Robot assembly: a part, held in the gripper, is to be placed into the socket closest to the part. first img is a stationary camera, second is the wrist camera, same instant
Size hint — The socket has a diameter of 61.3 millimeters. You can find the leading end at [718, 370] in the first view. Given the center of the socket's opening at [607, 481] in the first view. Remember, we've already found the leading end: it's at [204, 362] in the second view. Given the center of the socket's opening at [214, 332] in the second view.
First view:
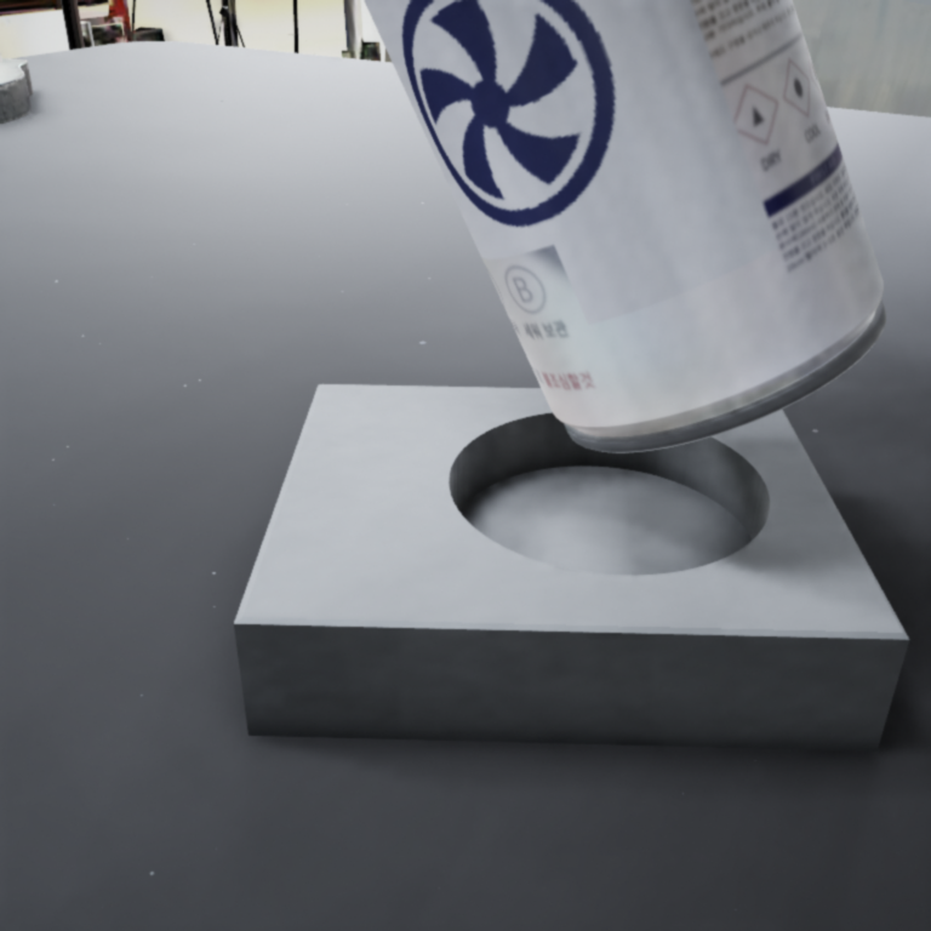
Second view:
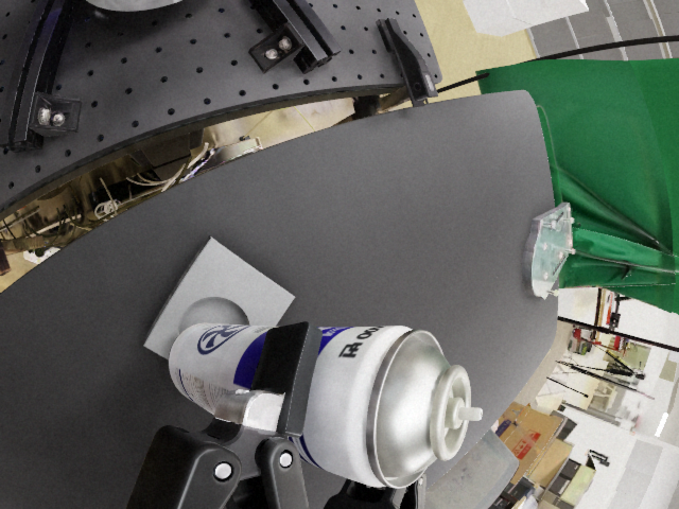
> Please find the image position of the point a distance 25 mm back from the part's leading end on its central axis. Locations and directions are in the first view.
[668, 242]
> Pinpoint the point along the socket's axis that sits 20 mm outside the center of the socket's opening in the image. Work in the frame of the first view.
[615, 388]
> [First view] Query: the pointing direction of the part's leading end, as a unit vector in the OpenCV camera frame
[0.42, 0.85, 0.31]
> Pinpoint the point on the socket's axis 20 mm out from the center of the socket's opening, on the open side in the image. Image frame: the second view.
[217, 342]
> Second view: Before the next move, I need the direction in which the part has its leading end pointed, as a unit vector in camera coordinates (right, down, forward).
[-0.76, 0.16, 0.62]
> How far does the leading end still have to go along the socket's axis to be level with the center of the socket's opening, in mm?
24.8 mm
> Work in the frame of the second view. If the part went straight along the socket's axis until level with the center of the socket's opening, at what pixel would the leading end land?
[201, 348]
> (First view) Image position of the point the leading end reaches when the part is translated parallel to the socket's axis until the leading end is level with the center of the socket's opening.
[701, 488]
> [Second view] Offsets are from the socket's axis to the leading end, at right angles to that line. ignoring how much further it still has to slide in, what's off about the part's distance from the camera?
it's too far
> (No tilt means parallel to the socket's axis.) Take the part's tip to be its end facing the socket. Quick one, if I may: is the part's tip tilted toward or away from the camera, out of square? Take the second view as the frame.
Away
